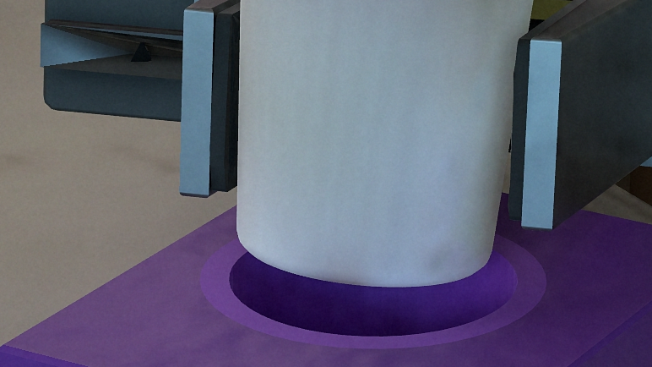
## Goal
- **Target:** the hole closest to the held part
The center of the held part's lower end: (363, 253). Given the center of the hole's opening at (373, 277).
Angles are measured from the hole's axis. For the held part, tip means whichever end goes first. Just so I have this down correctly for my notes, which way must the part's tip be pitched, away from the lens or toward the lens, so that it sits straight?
Away
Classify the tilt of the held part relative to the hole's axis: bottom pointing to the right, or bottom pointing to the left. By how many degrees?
Left, 5°
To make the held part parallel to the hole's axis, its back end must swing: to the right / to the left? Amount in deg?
Left, 5°
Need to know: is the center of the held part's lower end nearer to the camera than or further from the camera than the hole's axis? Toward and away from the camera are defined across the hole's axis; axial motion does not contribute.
Nearer
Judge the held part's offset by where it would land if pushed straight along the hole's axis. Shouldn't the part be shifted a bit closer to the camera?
No
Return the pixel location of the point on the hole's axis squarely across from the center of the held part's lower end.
(373, 249)
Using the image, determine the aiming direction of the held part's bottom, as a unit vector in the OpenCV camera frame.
[-0.09, 0.96, 0.27]
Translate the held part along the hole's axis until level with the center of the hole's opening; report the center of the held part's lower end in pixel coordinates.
(362, 281)
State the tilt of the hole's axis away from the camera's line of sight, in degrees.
67°
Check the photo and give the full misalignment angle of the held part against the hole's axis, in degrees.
8°
